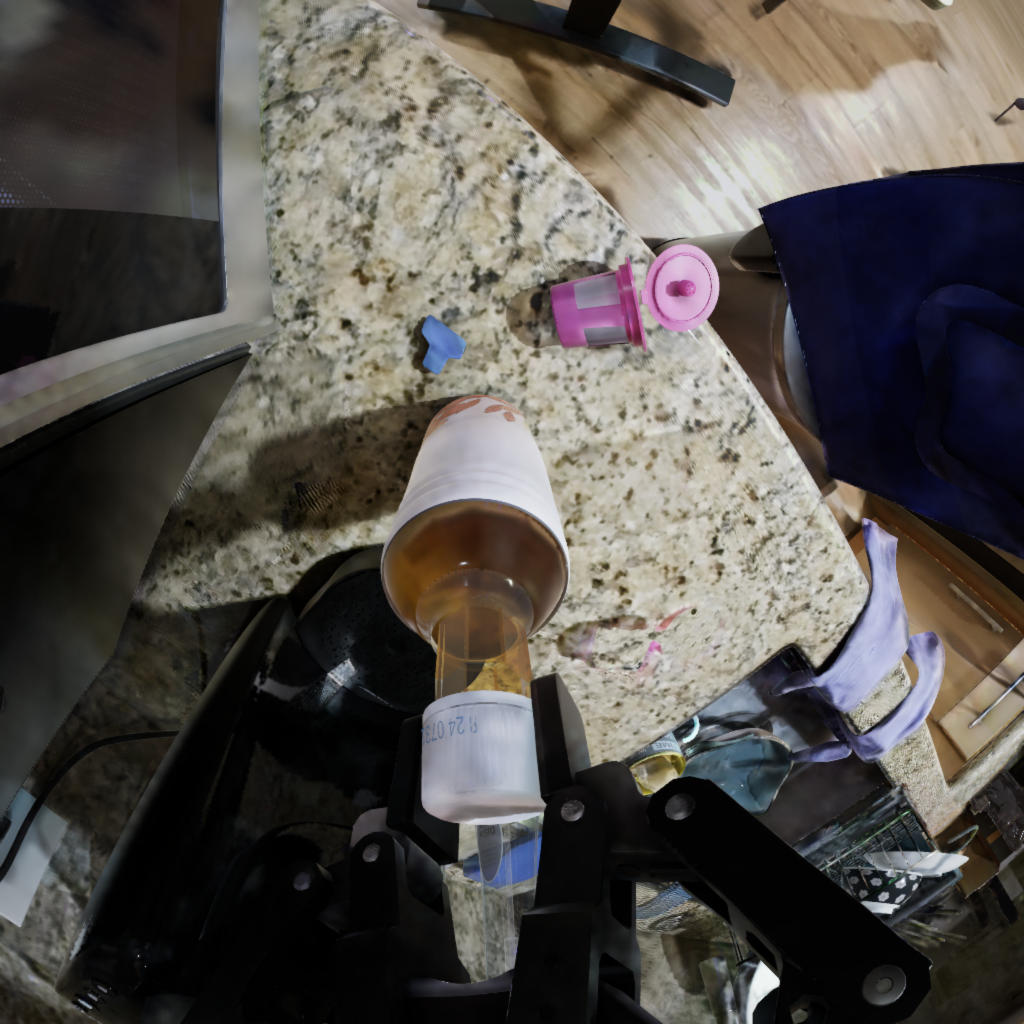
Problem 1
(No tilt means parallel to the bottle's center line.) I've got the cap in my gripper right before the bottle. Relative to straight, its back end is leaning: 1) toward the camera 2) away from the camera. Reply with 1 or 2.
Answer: 2
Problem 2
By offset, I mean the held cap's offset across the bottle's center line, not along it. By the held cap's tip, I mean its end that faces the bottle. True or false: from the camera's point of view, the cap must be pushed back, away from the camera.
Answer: False
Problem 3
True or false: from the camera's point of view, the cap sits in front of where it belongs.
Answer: False
